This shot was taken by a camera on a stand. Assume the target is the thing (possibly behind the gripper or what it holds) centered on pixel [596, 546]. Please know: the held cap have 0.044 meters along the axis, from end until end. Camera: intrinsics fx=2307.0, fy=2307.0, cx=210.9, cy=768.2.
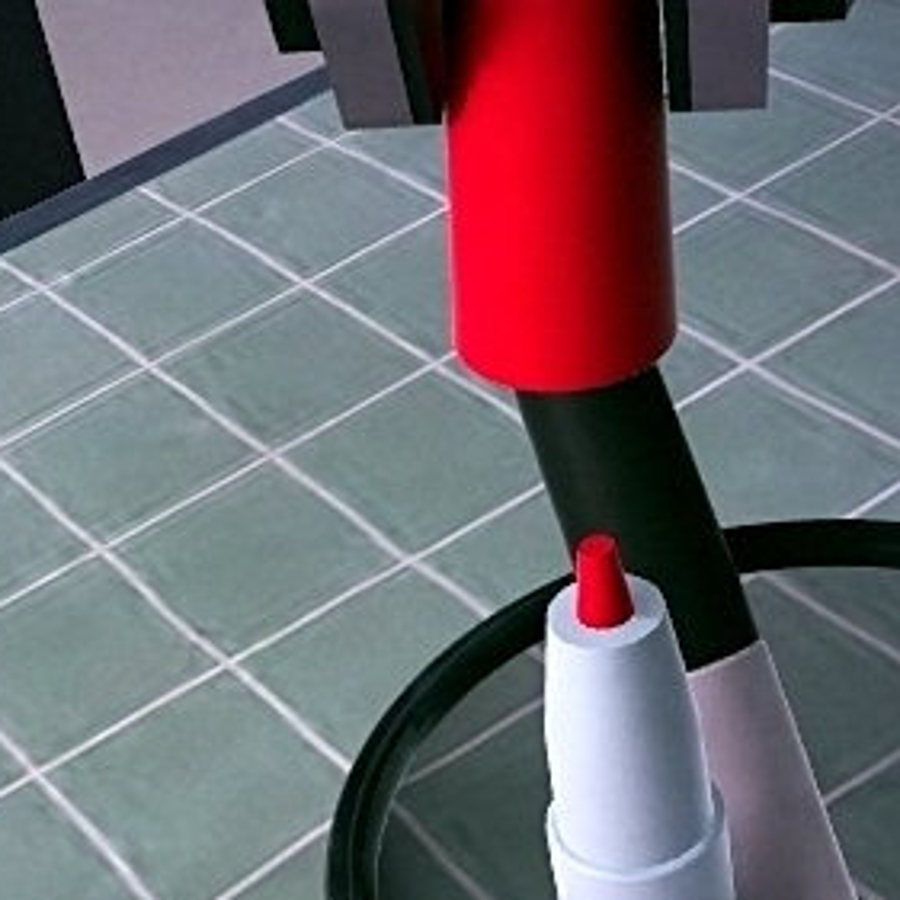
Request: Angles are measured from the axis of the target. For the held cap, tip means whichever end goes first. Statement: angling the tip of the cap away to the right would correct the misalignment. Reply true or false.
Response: true
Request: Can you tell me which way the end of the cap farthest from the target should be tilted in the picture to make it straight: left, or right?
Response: Left
